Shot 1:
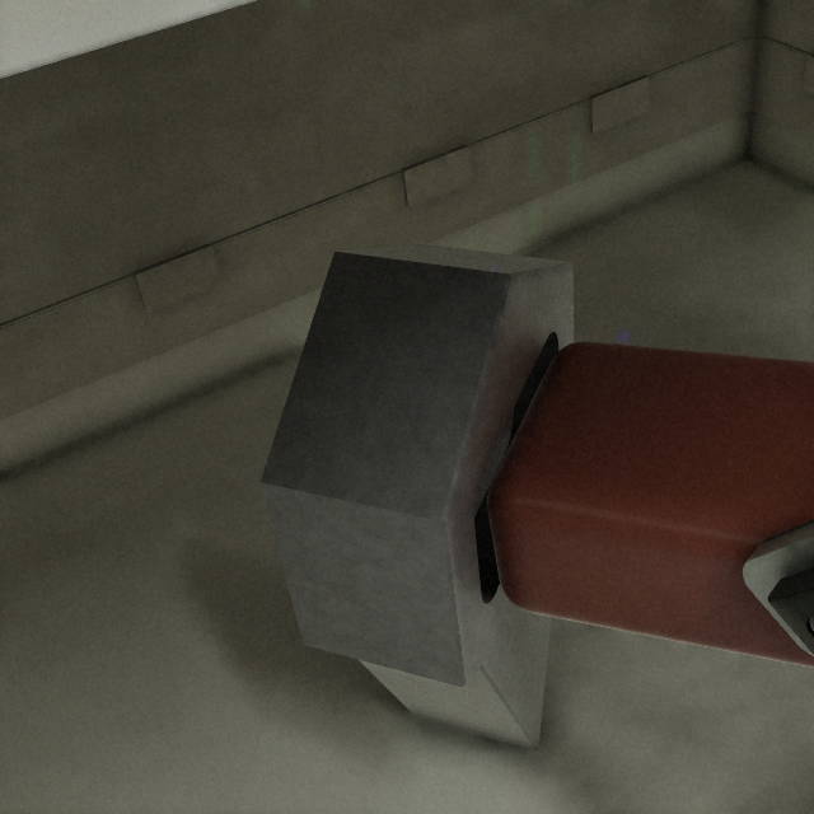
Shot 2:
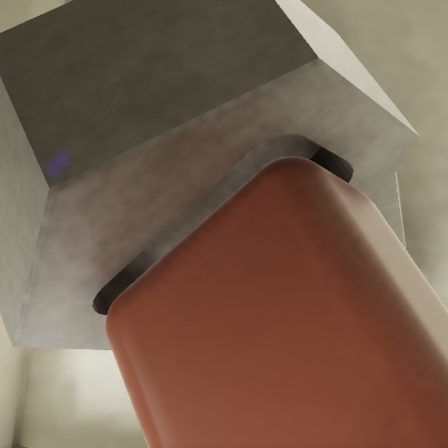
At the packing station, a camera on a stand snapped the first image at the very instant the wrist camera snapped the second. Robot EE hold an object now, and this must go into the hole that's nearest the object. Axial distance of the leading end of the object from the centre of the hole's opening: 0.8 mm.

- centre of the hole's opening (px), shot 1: (522, 463)
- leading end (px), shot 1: (525, 467)
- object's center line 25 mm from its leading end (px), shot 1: (645, 483)
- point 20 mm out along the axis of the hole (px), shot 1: (617, 481)
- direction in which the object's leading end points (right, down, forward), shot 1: [-0.91, -0.11, 0.40]
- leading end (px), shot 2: (228, 243)
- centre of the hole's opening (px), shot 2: (226, 239)
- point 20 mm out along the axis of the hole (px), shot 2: (272, 319)
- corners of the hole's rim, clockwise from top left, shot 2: (75, 312), (280, 123), (365, 171), (187, 323)
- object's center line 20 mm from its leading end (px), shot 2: (270, 323)
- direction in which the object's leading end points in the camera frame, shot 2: [-0.42, -0.73, 0.53]
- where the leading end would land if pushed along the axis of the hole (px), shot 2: (227, 240)
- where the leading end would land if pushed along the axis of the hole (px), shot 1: (521, 466)
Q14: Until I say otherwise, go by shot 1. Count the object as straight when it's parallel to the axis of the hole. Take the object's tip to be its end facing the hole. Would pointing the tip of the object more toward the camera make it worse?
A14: No
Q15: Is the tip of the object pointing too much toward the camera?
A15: No
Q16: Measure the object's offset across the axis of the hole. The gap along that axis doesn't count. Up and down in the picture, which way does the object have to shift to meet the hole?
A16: Up
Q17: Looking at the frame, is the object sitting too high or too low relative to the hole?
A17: Too low
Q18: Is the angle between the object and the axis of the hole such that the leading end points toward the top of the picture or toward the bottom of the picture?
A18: down
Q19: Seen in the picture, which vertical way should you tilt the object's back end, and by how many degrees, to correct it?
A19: Down, 3°
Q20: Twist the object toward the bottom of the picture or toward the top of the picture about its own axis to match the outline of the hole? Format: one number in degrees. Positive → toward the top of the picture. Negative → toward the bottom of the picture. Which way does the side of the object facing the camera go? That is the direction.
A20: -1
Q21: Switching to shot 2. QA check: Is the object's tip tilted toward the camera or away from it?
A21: The tip is tilted 4° away from the camera.
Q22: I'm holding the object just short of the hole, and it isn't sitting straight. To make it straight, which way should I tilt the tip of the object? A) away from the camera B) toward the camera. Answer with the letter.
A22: B
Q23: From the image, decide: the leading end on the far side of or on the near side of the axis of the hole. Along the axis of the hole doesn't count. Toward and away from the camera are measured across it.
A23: far side
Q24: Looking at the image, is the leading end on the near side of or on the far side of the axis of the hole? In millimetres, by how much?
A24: 1 mm to the far side
